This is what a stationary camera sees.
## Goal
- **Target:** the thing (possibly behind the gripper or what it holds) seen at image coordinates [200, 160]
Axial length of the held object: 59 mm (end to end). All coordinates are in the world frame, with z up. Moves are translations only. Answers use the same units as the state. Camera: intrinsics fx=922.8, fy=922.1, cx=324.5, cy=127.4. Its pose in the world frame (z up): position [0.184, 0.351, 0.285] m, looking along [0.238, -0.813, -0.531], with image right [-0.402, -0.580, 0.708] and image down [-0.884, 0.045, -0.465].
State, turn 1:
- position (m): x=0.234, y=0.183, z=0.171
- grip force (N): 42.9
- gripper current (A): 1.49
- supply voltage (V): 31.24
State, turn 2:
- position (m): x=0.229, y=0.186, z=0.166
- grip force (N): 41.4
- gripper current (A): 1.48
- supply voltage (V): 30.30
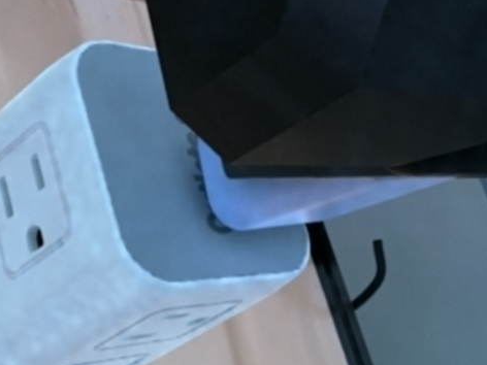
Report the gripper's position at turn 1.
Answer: x=0.234, y=0.183, z=0.171

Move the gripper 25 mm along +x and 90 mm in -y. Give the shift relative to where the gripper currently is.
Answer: x=0.025, y=-0.090, z=0.000

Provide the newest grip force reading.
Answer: 41.4 N

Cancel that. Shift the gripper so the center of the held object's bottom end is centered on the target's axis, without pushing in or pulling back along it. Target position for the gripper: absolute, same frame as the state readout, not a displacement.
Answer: x=0.236, y=0.200, z=0.166
